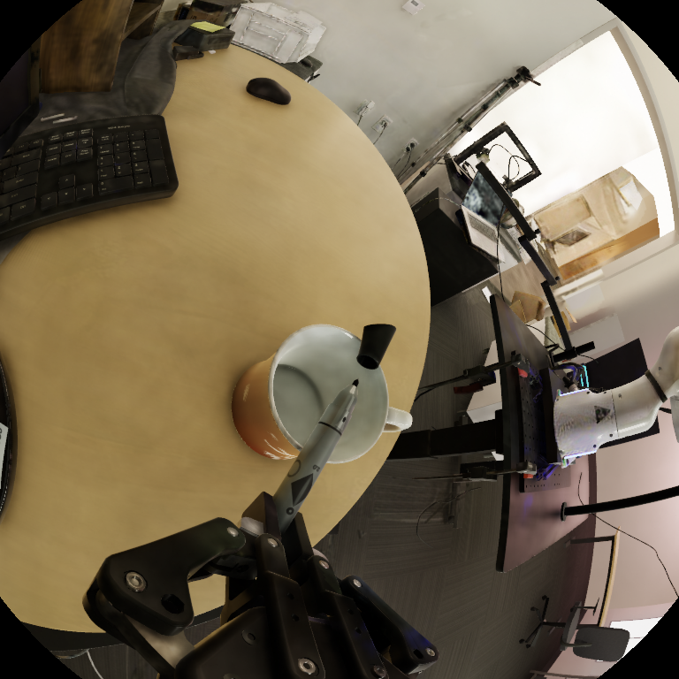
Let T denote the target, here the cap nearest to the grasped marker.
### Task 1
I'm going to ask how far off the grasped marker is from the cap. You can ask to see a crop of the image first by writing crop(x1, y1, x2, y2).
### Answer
crop(320, 310, 420, 410)
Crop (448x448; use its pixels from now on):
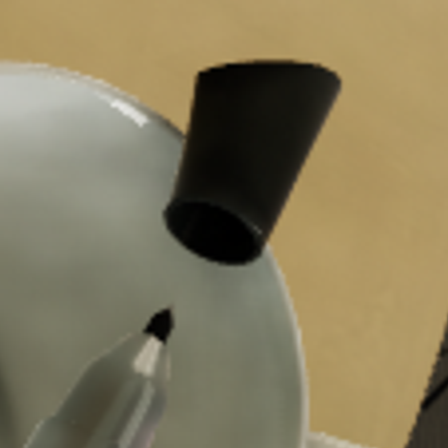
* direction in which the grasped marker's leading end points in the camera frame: [0.47, -0.73, 0.51]
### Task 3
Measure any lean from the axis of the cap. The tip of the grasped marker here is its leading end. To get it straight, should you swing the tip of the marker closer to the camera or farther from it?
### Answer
farther
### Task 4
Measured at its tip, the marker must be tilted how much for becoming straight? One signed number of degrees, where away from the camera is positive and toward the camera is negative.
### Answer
+5°
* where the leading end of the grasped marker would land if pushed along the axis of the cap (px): [225, 197]
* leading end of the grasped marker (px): [172, 304]
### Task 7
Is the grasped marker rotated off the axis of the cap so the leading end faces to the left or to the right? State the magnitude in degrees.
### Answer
right, 2 deg
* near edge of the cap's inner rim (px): [224, 208]
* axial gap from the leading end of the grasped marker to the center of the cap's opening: 0.020 m
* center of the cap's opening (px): [212, 232]
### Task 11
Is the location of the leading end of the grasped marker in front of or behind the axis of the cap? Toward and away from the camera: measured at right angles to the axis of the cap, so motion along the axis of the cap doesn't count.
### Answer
in front
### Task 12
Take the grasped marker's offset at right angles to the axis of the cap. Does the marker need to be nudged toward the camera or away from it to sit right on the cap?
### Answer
Away from it
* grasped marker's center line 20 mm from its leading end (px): [104, 425]
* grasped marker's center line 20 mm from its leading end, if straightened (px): [112, 423]
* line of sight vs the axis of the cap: 56 deg
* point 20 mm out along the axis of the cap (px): [161, 336]
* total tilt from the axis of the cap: 6 deg
